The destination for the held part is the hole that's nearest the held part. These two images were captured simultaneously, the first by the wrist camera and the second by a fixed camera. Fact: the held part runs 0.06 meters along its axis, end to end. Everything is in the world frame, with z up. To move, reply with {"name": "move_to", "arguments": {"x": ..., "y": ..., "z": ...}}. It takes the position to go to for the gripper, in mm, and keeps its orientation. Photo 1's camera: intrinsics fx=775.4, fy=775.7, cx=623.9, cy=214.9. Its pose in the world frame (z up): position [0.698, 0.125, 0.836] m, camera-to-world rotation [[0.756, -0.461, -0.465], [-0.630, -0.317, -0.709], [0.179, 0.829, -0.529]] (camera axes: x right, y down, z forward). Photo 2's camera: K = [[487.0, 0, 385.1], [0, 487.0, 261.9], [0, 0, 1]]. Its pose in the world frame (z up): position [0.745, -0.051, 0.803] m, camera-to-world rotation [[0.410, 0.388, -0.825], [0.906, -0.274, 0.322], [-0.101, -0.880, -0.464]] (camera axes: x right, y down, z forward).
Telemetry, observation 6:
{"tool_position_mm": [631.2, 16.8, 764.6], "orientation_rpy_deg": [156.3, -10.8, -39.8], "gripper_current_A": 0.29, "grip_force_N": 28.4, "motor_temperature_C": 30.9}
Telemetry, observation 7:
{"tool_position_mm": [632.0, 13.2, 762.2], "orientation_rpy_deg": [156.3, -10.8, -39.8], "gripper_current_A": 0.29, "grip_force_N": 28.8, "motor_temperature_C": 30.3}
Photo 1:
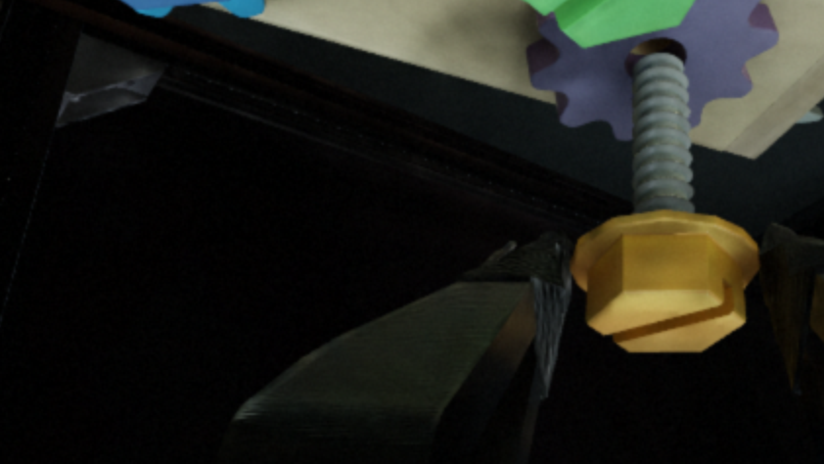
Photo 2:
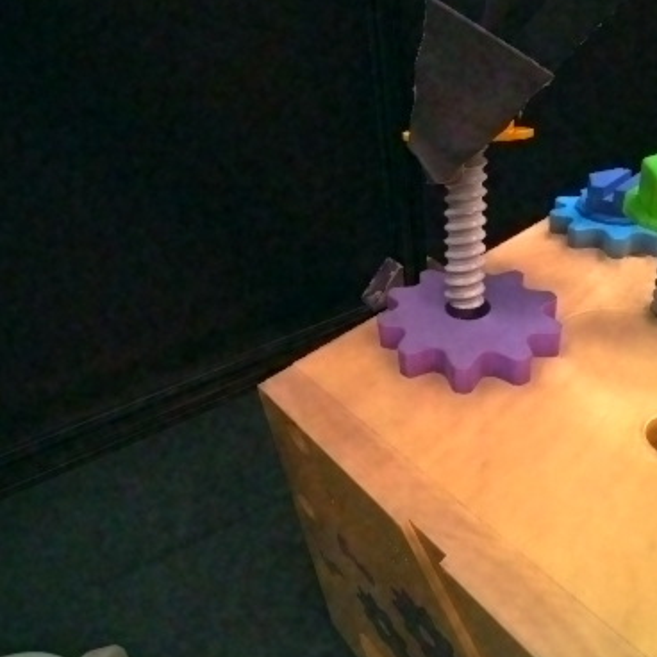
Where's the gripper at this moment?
[632.0, 13.2, 762.2]
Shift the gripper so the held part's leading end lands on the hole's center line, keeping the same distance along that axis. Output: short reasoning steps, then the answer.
Now at [632.0, 13.2, 762.2]
Move by [0.1, 0.5, 0.0]
x: 632.0 + 0.1 = 632.1
y: 13.2 + 0.5 = 13.7
z: 762.2 + 0.0 = 762.2
Final answer: {"name": "move_to", "arguments": {"x": 632.1, "y": 13.7, "z": 762.2}}
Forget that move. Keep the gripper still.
{"name": "move_to", "arguments": {"x": 632.0, "y": 13.2, "z": 762.2}}
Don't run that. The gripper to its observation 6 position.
{"name": "move_to", "arguments": {"x": 631.2, "y": 16.8, "z": 764.6}}
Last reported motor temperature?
30.3 C
